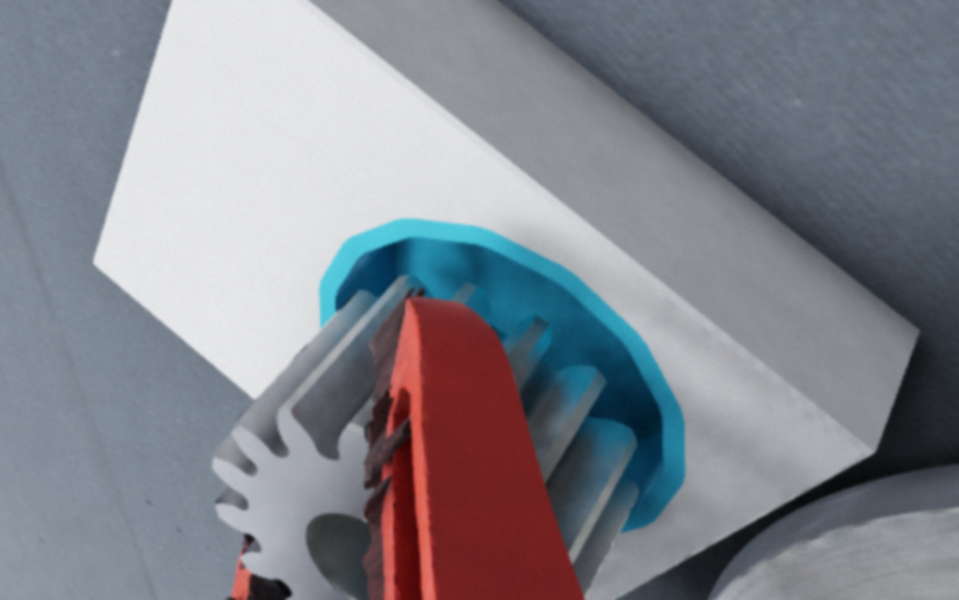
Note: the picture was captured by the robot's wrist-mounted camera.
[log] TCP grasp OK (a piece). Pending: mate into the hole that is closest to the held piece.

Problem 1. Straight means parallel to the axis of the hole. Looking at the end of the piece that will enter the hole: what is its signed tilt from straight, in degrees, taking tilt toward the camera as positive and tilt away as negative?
-3°
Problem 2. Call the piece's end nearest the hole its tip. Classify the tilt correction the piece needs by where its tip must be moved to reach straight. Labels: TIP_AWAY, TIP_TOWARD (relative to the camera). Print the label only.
TIP_TOWARD
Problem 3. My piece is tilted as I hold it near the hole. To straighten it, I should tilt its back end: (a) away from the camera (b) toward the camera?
a
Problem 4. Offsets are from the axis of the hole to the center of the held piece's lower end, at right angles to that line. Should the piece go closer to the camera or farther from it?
Closer
